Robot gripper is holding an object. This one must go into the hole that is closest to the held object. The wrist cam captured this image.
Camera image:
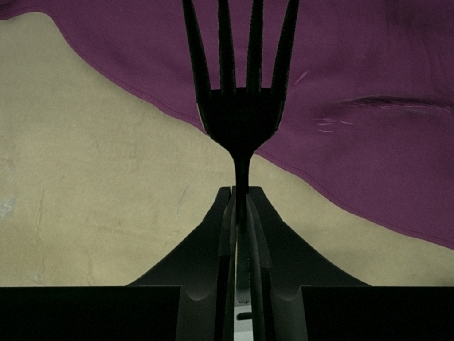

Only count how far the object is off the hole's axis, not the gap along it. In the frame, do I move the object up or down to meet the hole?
down

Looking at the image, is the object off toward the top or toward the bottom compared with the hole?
It's off toward the top of the image.

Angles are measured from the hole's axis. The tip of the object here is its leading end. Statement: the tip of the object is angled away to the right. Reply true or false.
false

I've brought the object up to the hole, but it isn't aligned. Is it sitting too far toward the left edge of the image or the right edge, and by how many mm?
The right edge, 3 mm

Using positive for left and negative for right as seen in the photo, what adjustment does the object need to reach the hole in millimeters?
+3 mm

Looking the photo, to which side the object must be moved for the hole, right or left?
Left
